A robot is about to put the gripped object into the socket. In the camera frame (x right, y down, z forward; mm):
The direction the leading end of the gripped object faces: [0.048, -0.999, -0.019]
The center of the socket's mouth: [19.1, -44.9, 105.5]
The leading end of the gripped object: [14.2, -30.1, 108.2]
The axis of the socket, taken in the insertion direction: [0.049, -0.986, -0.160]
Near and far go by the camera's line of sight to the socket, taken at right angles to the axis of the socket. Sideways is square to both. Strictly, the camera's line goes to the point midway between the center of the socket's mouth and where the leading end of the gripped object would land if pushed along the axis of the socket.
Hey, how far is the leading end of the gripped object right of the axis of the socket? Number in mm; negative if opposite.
-4
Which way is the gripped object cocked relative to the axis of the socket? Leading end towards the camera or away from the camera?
away
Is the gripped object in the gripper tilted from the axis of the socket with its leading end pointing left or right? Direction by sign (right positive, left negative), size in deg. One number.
-1.2
